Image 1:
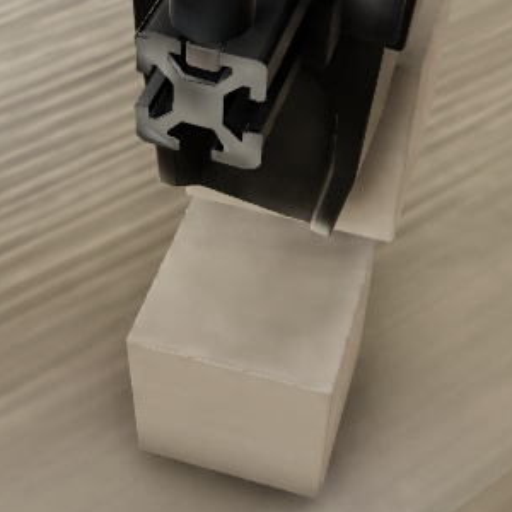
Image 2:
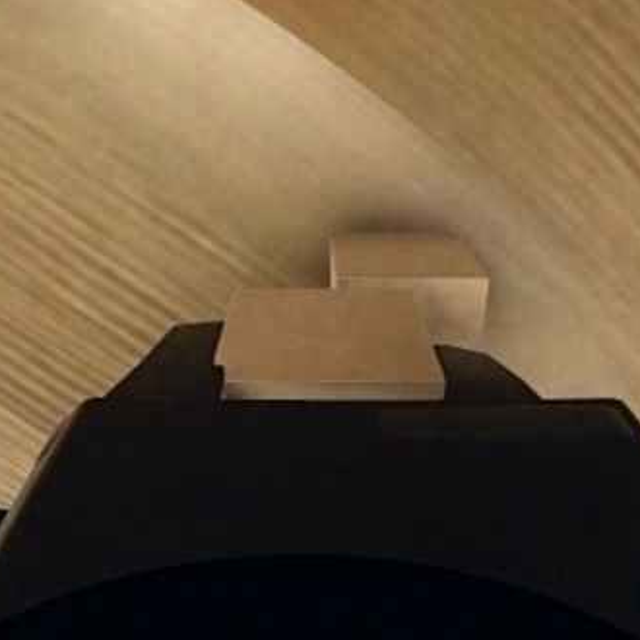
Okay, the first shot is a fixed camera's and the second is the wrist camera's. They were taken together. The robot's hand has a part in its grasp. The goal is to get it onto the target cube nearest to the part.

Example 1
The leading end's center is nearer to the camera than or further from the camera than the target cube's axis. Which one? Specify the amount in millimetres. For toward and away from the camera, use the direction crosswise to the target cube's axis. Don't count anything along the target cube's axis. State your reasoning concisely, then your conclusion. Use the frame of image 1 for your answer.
Image 1: leading end at (314, 150), target cube at (257, 285)
Image 2: leading end at (322, 364), target cube at (410, 347)
Let g be the gap along the axis, d the offset away from image 1's camera, and s the offset to the right in image 1
s ≈ 6.9 mm
In image 1 it looks 19.4 mm out along the axis: 0.63 g + 0.77 d - 0.03 s = 19.4
In image 2 it looks -15.1 mm across the axis (right is positive): -0.99 d + 0.11 s = -15.1
Solving: g = 11.5 mm, d = 16.0 mm
Answer: 16.0 mm further
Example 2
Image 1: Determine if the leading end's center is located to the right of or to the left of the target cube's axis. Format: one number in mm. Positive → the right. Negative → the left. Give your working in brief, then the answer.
Leading end at (314, 150), target cube at (257, 285)
Gap along the axis ≈ 11.5 mm
Pushed straight on, it lands at (309, 206)
Its miss has a component of 47.4 px to the right
Scale that way ≈ 6.89 px/mm
Offset = 47.4 / 6.89 = 6.9 mm
Answer: 6.9
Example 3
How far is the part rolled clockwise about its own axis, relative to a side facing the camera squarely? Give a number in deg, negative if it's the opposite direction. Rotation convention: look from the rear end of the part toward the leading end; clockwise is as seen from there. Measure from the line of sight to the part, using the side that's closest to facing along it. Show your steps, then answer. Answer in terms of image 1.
Across its leading end, its midline runs from (219, 129) to (413, 172)
Square to the camera, that would run from (214, 143) to (415, 158)
So it's rolled about 12° clockwise
Answer: 12
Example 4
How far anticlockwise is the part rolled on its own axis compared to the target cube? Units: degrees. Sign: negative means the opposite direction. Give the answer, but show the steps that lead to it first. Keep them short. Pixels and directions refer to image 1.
Across its leading end, its midline runs from (219, 129) to (413, 172)
Matched to the target cube, that would run from (218, 130) to (413, 171)
So it's rolled about 1° clockwise
Answer: -1
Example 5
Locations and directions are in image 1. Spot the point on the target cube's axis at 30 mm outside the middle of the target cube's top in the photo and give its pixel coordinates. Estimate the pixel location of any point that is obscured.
(262, 124)
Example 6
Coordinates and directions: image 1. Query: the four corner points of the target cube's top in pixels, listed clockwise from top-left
(192, 194), (378, 235), (333, 394), (124, 340)
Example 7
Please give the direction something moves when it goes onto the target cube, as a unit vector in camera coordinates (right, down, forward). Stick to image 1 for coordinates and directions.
[0.00, 0.68, 0.73]
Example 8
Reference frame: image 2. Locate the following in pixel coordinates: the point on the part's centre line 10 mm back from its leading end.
(323, 396)
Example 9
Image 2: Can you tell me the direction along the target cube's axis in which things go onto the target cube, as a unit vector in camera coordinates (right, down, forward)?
[-0.02, -0.50, 0.87]
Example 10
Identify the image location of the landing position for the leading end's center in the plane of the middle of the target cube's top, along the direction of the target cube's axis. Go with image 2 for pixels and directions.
(321, 333)
